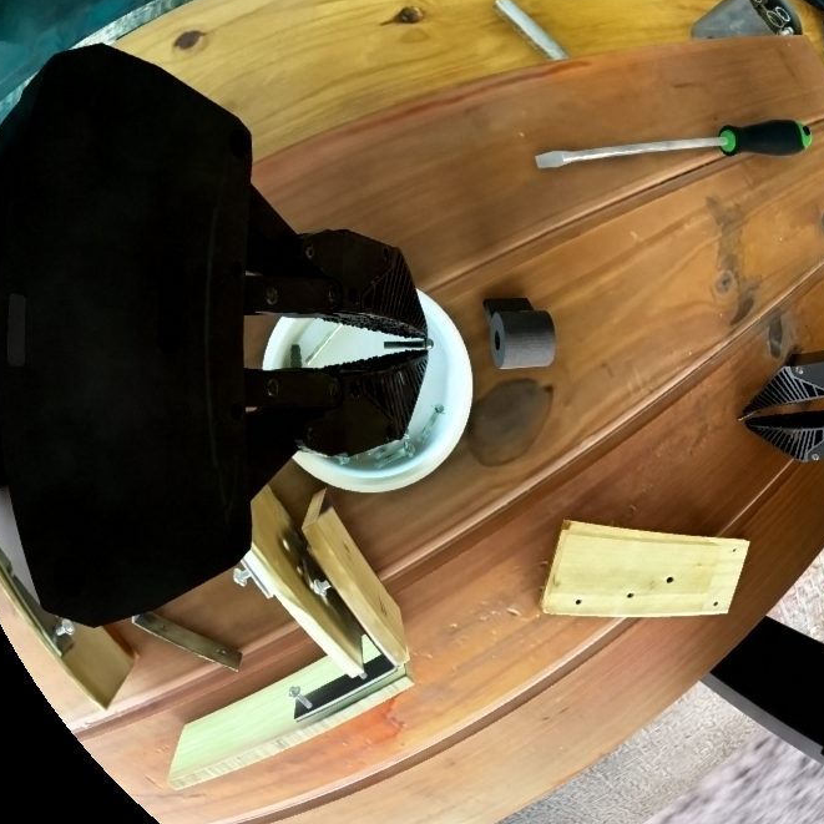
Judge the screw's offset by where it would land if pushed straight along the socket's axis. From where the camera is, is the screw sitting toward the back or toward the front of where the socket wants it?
front
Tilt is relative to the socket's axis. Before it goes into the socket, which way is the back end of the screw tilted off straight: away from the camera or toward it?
The back end is tilted 12.7° away from the camera.
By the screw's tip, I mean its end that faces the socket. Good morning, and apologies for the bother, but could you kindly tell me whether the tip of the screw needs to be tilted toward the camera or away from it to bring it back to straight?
Away
